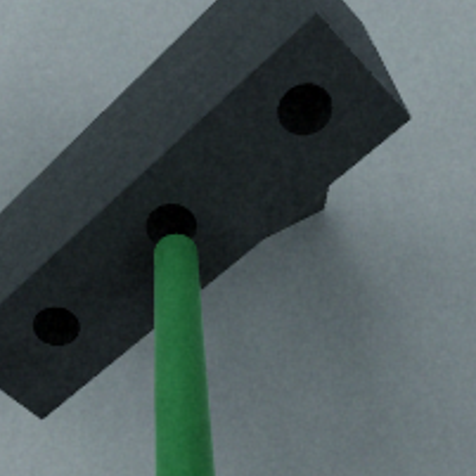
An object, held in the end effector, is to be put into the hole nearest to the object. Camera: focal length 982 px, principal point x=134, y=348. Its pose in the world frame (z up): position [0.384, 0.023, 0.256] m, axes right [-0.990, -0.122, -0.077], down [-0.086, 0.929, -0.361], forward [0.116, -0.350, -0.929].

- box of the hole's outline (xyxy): [145, 203, 196, 248]
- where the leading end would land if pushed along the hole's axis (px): x=175, y=239
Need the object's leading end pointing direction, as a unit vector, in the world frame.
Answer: [0.13, -0.81, -0.58]
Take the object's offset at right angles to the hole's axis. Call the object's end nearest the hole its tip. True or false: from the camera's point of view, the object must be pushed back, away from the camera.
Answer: False
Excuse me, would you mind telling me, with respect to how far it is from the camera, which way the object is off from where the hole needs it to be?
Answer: Too far from the camera
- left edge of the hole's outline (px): x=145, y=227
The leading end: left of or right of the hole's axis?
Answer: right
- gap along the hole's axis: 5 mm
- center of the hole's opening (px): x=171, y=226
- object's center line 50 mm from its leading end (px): x=182, y=422
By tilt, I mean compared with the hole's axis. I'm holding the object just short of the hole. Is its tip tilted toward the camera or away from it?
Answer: Away from the camera.
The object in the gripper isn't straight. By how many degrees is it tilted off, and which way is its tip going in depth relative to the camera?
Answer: 2°, tip away from the camera
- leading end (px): x=175, y=253
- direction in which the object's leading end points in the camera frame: [0.01, -0.55, 0.83]
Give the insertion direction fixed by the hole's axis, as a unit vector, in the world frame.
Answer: [0.12, -0.83, -0.55]
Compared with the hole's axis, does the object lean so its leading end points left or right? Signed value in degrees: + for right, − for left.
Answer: -1
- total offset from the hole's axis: 3 mm
